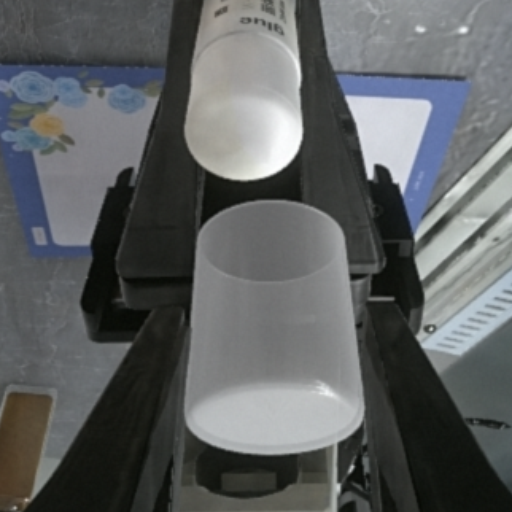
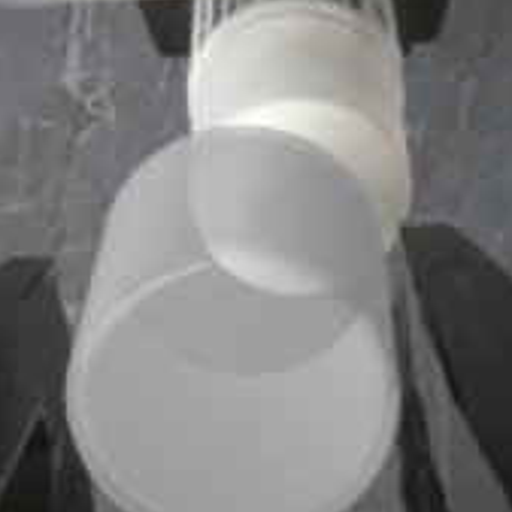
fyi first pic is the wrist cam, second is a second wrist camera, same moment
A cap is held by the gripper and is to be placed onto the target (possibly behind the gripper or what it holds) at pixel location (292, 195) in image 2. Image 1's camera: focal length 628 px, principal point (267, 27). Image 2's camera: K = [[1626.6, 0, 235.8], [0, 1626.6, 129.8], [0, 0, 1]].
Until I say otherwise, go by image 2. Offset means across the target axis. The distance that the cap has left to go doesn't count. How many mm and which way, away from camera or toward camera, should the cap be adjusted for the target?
1.2 mm away from the camera.

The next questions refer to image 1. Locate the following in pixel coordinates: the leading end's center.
(270, 244)

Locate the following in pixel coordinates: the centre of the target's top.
(246, 157)

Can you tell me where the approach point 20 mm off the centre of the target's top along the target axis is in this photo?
(245, 249)

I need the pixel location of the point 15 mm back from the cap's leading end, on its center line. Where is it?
(272, 331)

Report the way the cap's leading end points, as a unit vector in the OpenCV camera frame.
[-0.01, -0.62, 0.78]

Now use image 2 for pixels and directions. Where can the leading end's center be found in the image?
(243, 257)

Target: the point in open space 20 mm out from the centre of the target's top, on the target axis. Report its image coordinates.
(292, 280)

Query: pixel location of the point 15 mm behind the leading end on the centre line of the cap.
(237, 332)

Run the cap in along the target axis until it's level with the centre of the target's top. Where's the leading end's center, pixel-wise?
(248, 182)

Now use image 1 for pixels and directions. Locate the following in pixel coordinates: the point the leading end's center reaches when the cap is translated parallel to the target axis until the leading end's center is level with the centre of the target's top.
(268, 162)
